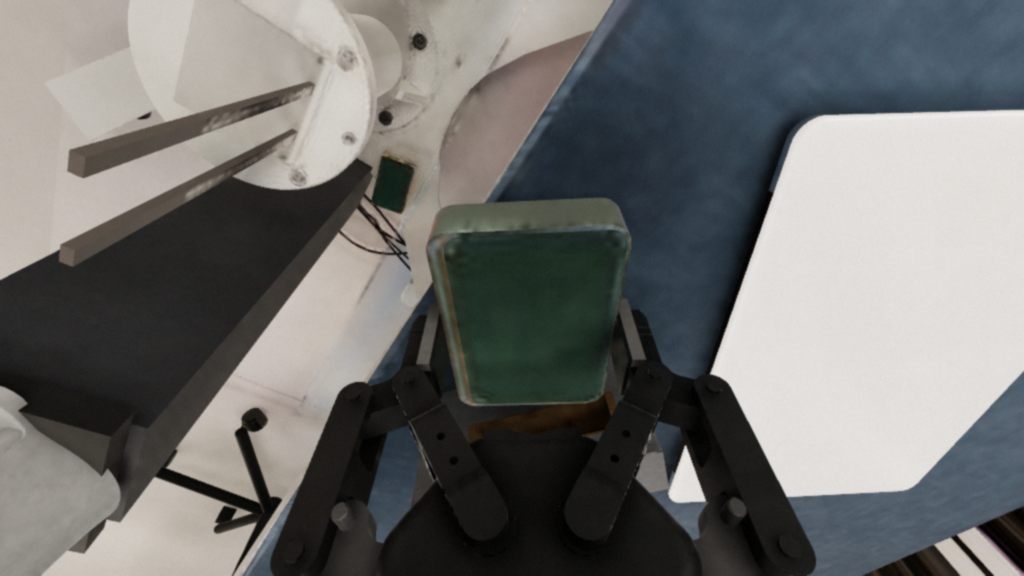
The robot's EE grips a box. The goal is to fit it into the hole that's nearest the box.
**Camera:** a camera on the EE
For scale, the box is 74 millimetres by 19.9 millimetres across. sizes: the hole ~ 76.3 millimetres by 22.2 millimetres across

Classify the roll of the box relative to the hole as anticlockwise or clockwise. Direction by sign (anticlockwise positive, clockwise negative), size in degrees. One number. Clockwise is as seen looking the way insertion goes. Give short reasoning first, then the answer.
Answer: Across its leading end, its midline runs from (470, 391) to (590, 387)
Matched to the hole, that would run from (470, 394) to (590, 384)
So it's rolled about 4° clockwise
Final answer: -4
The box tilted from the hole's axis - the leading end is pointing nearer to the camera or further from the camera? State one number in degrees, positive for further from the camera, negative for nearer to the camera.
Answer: 12
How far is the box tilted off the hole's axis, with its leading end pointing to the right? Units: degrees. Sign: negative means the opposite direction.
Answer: -12
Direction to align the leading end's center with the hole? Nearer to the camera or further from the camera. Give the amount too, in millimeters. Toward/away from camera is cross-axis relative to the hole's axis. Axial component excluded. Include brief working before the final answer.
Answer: Leading end at (530, 389), hole at (540, 426)
Gap along the axis ≈ 19.2 mm
Pushed straight in, it lands at (539, 411)
Its miss has a component of 13.8 px further from the camera
Scale that way ≈ 1.45 px/mm
Offset = 13.8 / 1.45 = 9.5 mm
Final answer: Nearer, 9.5 mm
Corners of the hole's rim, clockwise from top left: (475, 425), (604, 394), (614, 427), (474, 459)
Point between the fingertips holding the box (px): (527, 312)
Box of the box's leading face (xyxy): [468, 372, 593, 407]
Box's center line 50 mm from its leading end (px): (528, 326)
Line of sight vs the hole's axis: 39°
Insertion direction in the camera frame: [0.30, 0.80, 0.53]
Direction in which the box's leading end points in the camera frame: [0.04, 0.75, 0.66]
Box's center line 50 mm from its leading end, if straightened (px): (501, 319)
